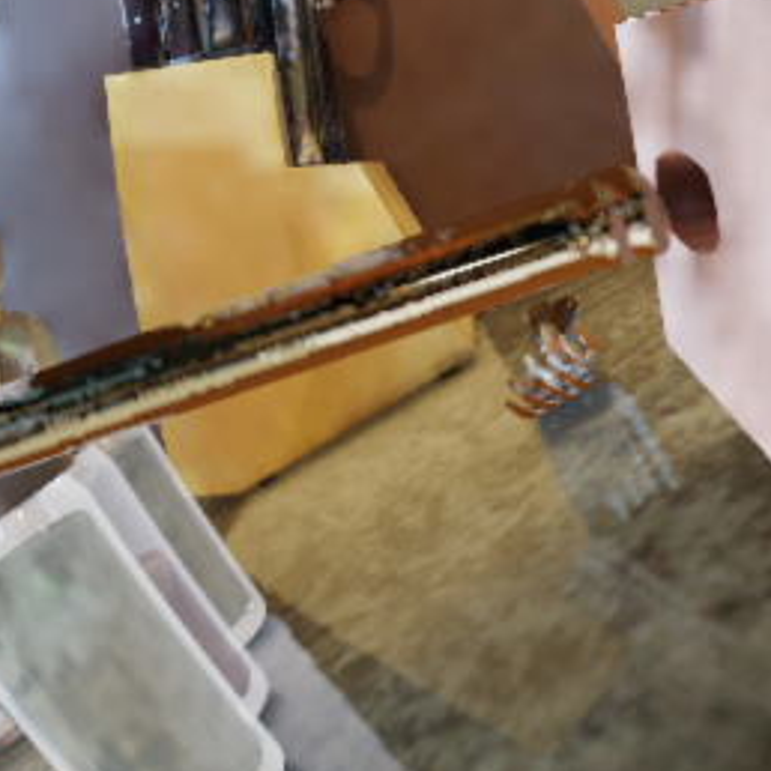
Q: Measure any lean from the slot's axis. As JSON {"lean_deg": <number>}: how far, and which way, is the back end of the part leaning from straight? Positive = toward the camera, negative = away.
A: {"lean_deg": 5}
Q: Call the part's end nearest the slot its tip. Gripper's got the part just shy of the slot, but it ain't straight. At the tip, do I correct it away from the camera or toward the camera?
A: Toward
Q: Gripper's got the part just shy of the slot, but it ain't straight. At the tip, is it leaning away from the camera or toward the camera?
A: Away
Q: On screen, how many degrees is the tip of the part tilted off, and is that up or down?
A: 7°, up
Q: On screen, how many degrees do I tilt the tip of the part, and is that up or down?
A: 7°, down
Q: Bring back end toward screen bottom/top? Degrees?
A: Toward screen top, 7°
